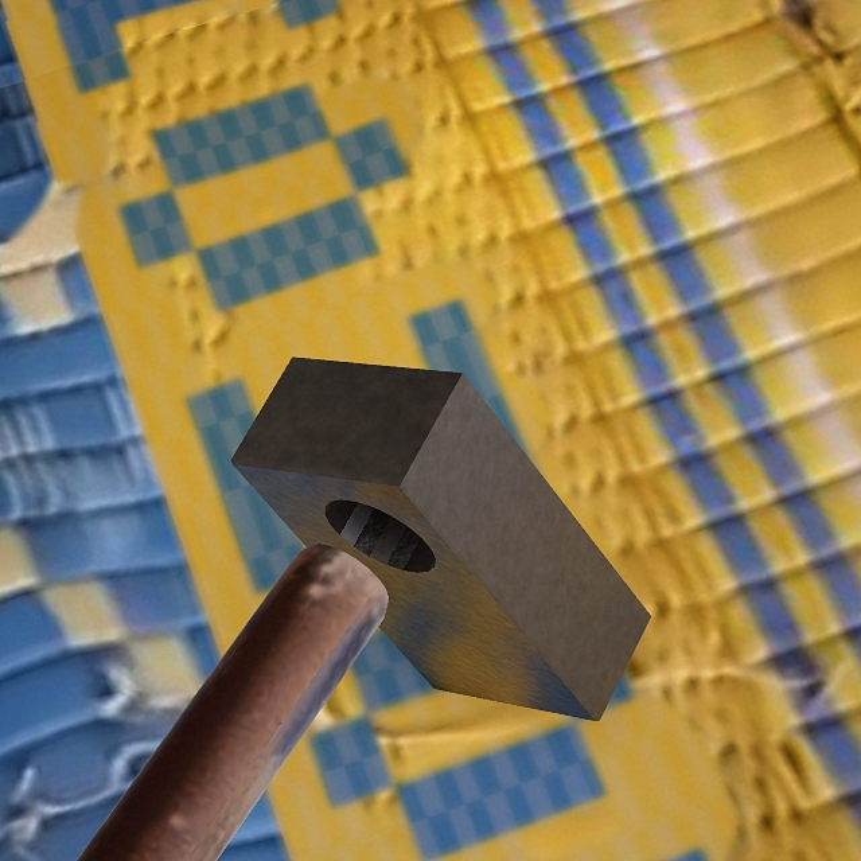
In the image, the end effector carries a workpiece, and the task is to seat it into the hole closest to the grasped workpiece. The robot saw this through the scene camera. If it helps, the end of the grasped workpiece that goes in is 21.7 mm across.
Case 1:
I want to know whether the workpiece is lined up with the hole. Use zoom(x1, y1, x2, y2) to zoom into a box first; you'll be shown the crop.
zoom(40, 331, 570, 861)
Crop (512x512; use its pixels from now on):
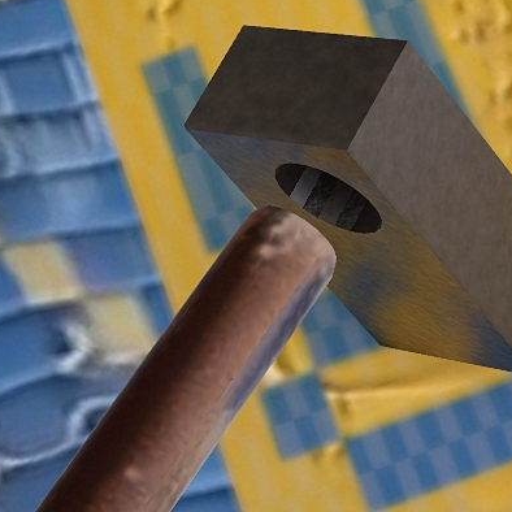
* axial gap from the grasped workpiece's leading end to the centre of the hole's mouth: 12.8 mm

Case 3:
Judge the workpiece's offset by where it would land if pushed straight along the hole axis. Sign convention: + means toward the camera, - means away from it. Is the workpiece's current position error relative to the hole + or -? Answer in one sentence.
The error is +.

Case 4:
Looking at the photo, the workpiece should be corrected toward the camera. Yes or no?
No

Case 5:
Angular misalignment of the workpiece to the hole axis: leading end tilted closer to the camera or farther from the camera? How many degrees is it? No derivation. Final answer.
farther, 2 deg

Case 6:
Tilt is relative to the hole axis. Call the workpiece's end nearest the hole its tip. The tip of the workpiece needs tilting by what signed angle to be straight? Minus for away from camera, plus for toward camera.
+2°
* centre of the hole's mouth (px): [328, 198]
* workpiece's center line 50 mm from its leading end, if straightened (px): [182, 439]
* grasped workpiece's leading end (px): [296, 237]
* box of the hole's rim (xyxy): [275, 162, 381, 233]
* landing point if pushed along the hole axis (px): [323, 187]
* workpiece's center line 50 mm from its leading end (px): [164, 424]
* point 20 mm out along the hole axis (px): [285, 275]
